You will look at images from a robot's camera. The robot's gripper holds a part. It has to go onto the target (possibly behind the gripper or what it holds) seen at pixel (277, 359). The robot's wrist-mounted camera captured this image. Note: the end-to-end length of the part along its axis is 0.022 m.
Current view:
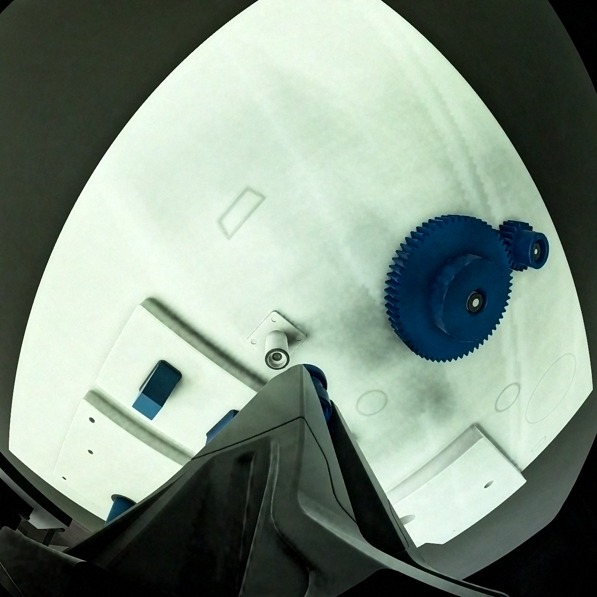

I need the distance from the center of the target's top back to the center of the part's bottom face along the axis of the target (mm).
9.5 mm
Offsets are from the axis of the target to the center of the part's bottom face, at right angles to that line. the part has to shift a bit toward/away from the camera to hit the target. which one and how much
toward, 3.8 mm
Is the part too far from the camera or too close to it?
Too far from the camera, by 3.8 mm.
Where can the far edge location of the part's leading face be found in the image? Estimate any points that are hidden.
(304, 400)
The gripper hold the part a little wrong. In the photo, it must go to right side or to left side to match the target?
Left side
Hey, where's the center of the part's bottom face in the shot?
(303, 382)
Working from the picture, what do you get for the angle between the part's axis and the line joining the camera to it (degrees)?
36 deg
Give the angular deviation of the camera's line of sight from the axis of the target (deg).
30 deg
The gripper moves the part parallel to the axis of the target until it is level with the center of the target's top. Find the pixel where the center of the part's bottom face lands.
(300, 366)
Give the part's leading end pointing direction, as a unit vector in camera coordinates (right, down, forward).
[-0.07, -0.32, 0.94]
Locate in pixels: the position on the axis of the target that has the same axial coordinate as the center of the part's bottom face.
(277, 375)
